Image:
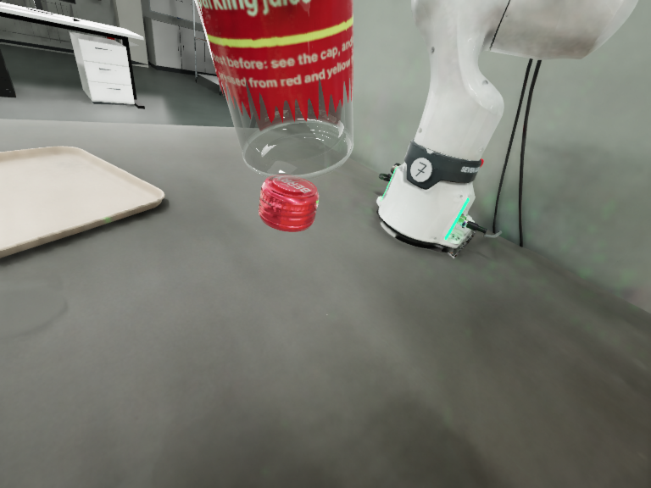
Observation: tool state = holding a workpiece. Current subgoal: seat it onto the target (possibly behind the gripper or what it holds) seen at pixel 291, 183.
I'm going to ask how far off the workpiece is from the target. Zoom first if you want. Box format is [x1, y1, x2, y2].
[120, 0, 420, 300]
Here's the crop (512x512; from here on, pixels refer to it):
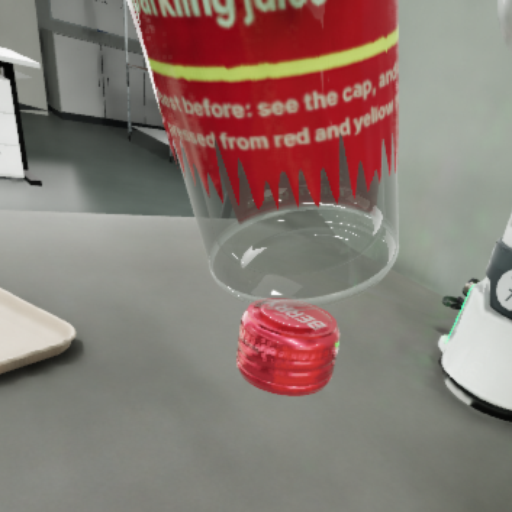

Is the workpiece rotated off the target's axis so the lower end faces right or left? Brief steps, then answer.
Lower end at (306, 262)
50 mm back along its center line: (274, 49)
If it were straight, that would be at (340, 50)
The difference has a component of 64.1 px left
At about 4.63 px/mm, that's 64.1 / 4.63 = 13.8 mm
Its tail end leans asin(13.8 / 50) = 16° that way, so its lower end points right
So: right

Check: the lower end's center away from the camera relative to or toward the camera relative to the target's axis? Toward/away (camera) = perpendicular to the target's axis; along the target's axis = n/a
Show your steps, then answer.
Lower end at (306, 262), target at (293, 313)
Gap along the axis ≈ 10.1 mm
Pushed straight on, it lands at (300, 295)
Its miss has a component of 18.6 px away from the camera
Scale that way ≈ 1.3 px/mm
Offset = 18.6 / 1.3 = 14.3 mm
So: away

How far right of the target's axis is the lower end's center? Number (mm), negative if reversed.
+1.2

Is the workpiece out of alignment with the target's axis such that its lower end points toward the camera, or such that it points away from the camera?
away

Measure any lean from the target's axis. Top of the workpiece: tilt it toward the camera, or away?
Away

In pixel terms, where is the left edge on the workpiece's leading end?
(221, 266)

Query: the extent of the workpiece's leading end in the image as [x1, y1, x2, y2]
[220, 221, 392, 315]

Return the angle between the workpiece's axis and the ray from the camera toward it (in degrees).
60

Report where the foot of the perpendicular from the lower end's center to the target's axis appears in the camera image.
(299, 277)

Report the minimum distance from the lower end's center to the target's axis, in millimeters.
14.4
